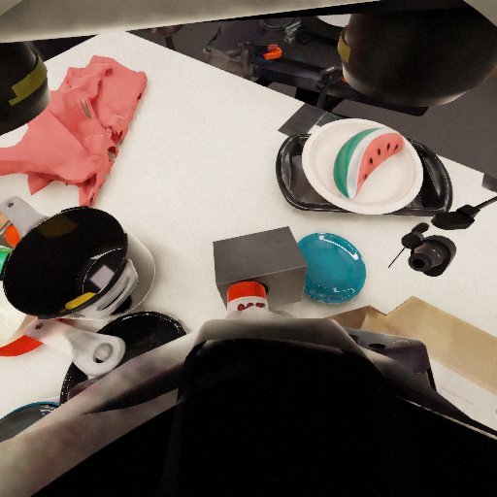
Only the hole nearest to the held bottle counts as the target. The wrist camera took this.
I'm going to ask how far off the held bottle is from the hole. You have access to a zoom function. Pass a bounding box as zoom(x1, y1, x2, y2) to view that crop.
zoom(190, 230, 300, 340)
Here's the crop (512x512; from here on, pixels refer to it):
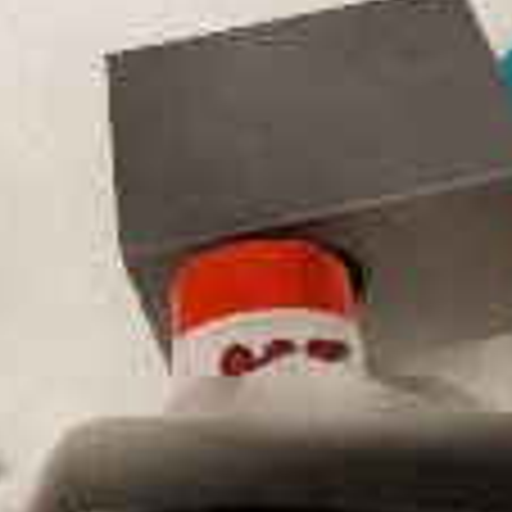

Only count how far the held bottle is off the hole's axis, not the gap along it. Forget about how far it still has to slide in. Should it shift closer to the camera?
No

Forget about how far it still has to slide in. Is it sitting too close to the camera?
Yes

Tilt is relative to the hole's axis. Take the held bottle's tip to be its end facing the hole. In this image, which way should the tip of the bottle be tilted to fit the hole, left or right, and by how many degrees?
Left, 5 degrees

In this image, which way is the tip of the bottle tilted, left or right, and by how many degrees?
Right, 5 degrees

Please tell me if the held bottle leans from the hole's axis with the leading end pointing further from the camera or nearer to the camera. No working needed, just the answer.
nearer

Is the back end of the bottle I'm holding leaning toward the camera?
No.

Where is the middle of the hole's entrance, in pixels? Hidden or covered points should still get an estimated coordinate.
[285, 293]

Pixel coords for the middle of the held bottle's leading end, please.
[259, 272]

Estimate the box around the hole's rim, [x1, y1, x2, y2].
[203, 245, 365, 337]

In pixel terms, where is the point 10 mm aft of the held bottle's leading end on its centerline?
[263, 321]

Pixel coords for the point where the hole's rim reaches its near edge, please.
[277, 248]

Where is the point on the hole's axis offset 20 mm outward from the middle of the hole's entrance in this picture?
[304, 380]

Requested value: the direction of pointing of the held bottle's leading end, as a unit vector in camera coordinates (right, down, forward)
[-0.10, -0.82, 0.57]

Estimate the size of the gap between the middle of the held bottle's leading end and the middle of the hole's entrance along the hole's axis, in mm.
5.7 mm

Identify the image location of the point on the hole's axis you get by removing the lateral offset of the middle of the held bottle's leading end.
[290, 317]

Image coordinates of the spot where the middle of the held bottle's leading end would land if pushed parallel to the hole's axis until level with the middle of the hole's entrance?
[254, 247]

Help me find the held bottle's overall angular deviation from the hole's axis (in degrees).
10 deg
